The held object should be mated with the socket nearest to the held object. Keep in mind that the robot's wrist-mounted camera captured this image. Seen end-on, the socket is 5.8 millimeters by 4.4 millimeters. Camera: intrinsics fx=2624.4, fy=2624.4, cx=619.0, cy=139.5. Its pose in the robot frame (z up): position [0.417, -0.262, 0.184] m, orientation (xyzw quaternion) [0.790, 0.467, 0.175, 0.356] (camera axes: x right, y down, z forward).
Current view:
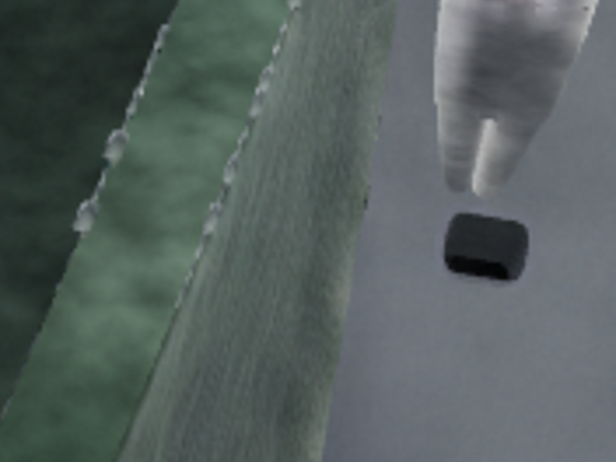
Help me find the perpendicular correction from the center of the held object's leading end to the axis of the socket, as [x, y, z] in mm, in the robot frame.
[0.9, 3.3, -3.1]

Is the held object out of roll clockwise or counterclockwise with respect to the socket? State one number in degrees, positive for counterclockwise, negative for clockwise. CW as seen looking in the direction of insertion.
0.3

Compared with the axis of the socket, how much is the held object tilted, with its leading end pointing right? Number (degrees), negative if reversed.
1.6

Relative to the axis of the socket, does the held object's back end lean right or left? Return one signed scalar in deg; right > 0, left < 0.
-1.6

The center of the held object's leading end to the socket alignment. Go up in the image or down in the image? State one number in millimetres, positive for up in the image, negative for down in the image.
3.0

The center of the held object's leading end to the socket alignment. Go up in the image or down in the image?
Up

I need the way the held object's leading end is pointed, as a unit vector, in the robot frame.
[0.69, -0.57, -0.44]

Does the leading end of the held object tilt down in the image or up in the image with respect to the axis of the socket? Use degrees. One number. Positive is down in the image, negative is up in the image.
-0.3

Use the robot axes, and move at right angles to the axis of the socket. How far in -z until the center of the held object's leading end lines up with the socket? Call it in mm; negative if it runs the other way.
3.1

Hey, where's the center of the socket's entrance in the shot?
(486, 246)

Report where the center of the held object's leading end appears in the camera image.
(471, 180)

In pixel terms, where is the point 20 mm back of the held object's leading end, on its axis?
(498, 78)

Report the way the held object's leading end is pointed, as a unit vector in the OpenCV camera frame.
[-0.12, 0.28, 0.95]

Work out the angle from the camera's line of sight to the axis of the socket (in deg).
15.4

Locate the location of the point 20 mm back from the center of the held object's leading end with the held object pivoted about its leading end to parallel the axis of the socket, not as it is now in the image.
(508, 77)

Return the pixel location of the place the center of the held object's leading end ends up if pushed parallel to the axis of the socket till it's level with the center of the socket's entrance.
(434, 287)
